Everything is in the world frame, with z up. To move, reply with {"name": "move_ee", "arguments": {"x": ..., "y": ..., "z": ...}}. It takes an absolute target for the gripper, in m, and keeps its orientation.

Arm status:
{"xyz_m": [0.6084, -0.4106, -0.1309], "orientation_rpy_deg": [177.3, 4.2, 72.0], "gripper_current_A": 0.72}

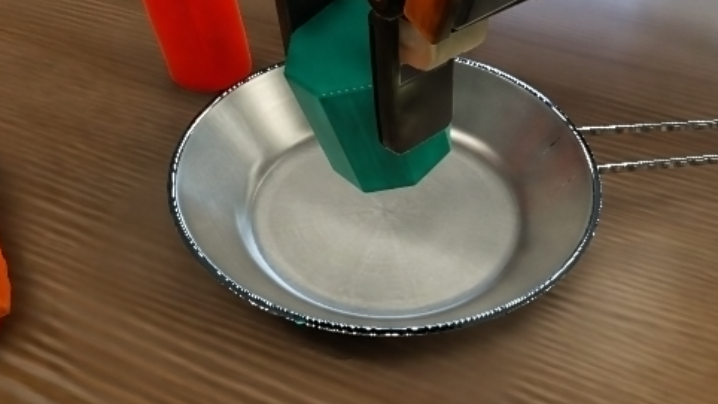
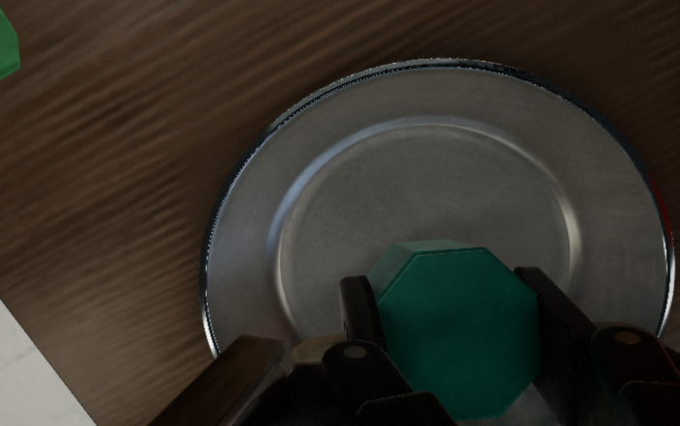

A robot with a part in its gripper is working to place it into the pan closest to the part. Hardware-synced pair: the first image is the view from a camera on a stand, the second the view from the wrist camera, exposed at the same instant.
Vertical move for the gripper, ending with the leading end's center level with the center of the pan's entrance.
{"name": "move_ee", "arguments": {"x": 0.6084, "y": -0.4106, "z": -0.1398}}
